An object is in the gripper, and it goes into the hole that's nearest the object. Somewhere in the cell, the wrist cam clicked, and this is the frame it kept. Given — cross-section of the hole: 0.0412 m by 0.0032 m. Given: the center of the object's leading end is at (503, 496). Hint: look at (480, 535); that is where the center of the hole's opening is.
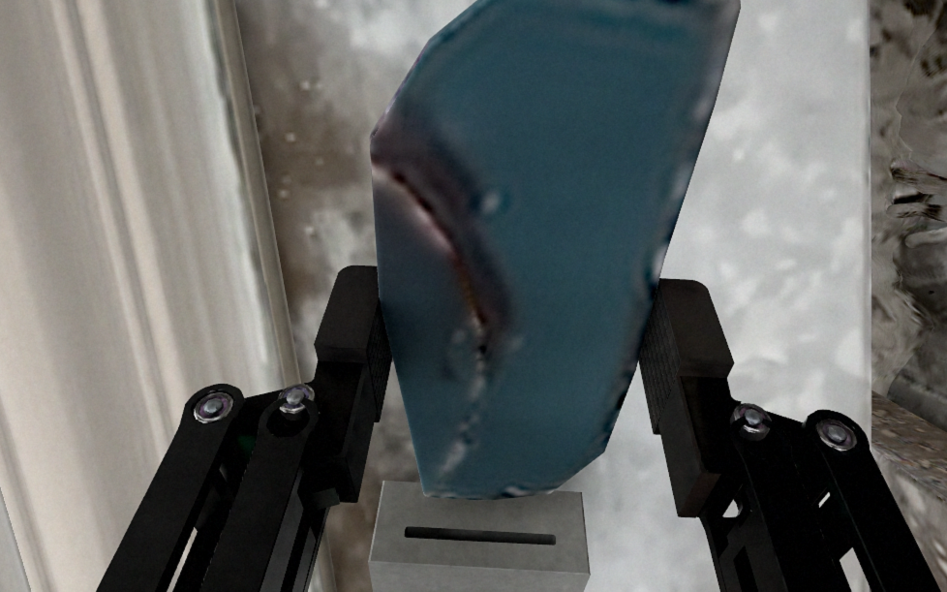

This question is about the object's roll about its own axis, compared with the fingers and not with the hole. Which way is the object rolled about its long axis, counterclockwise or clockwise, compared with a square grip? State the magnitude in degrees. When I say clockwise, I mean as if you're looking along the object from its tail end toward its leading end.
counterclockwise, 7.4 deg
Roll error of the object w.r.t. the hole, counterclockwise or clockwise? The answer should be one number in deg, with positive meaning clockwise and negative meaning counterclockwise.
-7.2
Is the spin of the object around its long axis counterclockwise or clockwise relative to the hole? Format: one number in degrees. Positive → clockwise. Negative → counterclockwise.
-7.2
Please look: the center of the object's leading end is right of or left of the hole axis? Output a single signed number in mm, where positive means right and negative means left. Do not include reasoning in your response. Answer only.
4
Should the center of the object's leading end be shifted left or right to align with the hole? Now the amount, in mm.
left, 4 mm
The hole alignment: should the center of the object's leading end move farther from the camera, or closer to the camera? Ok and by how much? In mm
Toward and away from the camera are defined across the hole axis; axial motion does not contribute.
farther, 4 mm
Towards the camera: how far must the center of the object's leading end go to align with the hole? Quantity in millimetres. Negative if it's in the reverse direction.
-4
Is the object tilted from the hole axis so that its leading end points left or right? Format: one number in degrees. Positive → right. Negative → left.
-0.2
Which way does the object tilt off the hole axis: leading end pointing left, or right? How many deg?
left, 0.2 deg
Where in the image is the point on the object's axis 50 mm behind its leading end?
(526, 348)
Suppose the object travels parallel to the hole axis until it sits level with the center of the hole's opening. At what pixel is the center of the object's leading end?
(494, 554)
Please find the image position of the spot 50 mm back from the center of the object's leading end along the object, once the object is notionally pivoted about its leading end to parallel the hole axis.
(525, 348)
